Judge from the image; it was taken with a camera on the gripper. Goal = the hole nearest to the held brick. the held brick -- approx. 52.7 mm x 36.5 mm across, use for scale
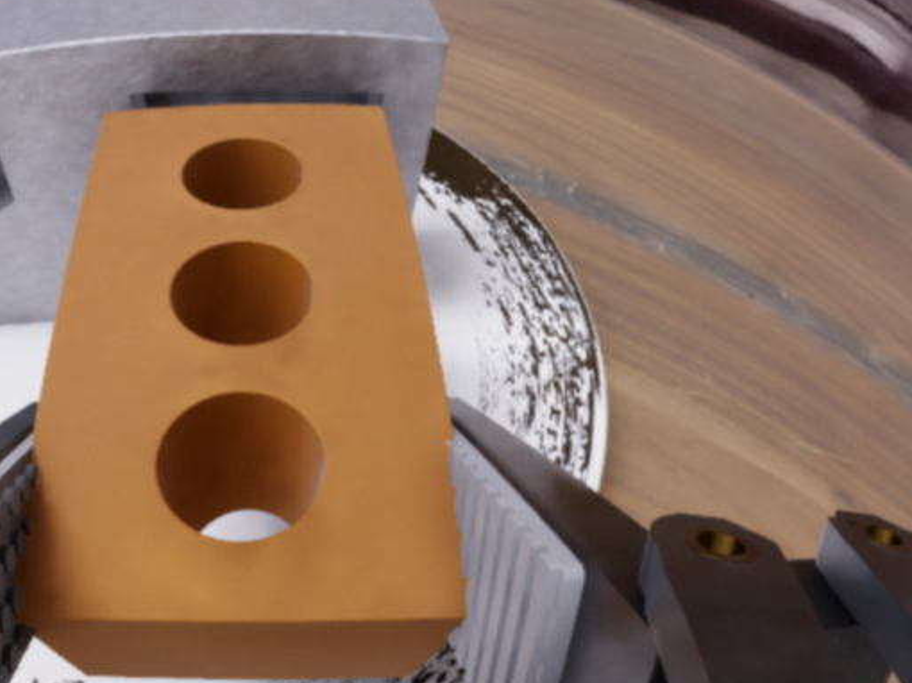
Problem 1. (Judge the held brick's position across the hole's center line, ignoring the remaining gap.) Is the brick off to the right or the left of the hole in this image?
The left
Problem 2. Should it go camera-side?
No.
